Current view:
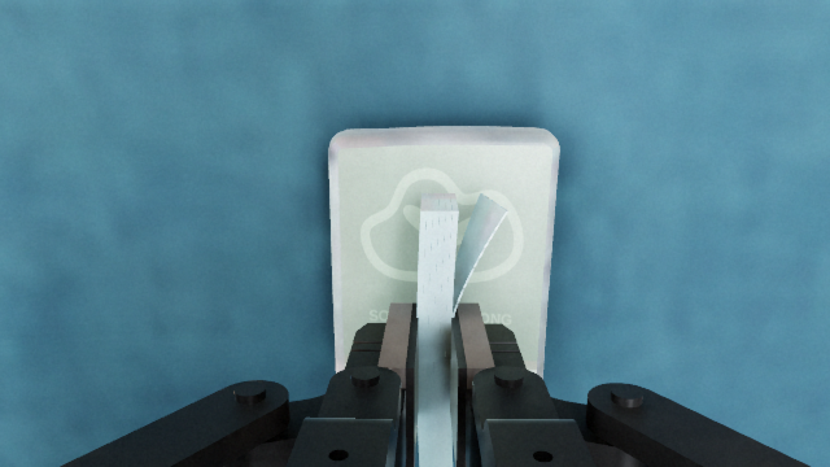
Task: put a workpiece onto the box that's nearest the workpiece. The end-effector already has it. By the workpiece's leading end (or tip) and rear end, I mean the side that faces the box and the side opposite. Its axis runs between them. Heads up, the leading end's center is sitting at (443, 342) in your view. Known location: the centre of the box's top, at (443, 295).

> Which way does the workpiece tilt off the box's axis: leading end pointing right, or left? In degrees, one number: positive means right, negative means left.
1
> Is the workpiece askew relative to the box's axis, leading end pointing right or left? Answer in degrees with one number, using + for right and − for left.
1
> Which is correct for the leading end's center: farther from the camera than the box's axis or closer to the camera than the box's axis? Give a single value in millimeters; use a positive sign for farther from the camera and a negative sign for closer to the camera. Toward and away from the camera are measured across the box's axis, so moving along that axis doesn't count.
11.0
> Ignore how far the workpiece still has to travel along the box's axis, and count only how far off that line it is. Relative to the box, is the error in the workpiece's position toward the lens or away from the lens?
Away from the lens
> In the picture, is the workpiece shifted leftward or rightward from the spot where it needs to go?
It's shifted leftward.
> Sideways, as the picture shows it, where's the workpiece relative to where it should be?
Too far left
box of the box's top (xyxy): [335, 143, 553, 429]
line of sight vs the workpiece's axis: 24°
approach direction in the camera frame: [-0.01, -0.27, 0.96]
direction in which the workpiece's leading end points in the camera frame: [0.01, -0.25, 0.97]
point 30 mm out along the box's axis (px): (451, 348)
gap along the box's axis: 3.4 mm
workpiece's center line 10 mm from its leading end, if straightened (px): (445, 361)
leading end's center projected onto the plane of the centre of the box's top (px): (442, 337)
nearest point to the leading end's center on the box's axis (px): (444, 300)
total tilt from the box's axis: 2°
